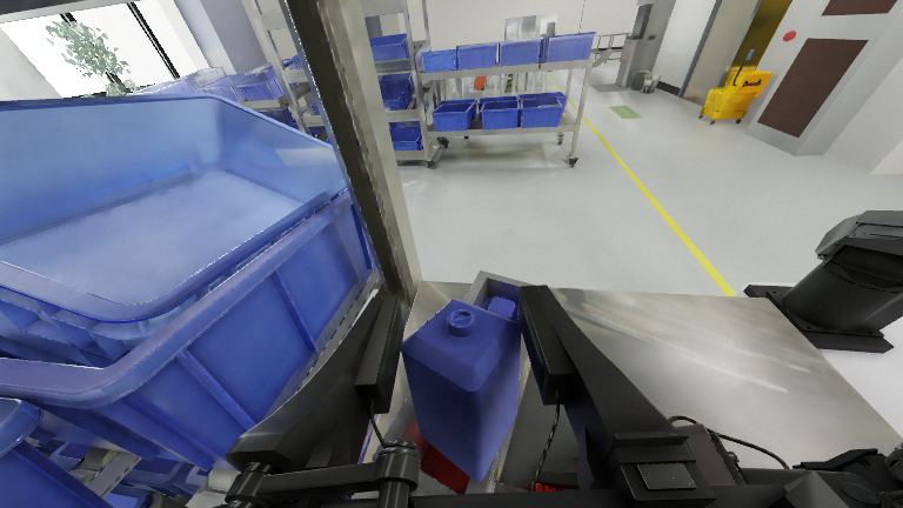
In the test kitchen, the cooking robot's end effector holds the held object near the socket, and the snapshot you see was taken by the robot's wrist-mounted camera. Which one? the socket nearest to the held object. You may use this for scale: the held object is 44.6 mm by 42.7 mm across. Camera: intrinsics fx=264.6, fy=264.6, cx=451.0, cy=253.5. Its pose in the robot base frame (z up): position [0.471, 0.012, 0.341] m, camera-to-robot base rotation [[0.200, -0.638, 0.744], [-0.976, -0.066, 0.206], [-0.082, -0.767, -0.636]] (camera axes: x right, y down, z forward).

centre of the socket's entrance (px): [446, 429]
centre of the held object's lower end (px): [469, 421]
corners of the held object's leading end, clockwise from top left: [461, 376], [519, 411], [479, 486], [416, 432]
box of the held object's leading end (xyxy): [416, 376, 519, 486]
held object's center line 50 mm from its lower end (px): [464, 361]
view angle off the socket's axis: 17.8°
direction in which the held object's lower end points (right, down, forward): [0.08, 0.89, 0.45]
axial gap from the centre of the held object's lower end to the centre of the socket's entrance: 10 mm
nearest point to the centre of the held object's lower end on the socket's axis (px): [444, 423]
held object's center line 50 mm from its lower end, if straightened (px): [464, 382]
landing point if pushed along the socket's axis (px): [469, 427]
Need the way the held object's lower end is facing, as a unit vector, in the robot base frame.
[-0.22, -0.04, -0.98]
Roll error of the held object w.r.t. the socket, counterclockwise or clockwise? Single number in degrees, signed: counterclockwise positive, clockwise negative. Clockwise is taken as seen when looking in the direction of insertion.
-9.8
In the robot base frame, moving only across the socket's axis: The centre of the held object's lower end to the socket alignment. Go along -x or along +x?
-x
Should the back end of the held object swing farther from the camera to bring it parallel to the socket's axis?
no
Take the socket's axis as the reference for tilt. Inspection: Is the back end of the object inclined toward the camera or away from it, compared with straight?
The back end is inclined 12.5° away from the camera.
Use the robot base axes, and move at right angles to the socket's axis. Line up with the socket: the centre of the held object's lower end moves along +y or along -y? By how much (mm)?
+y, 14 mm
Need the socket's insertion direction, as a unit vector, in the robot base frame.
[0.00, 0.00, -1.00]
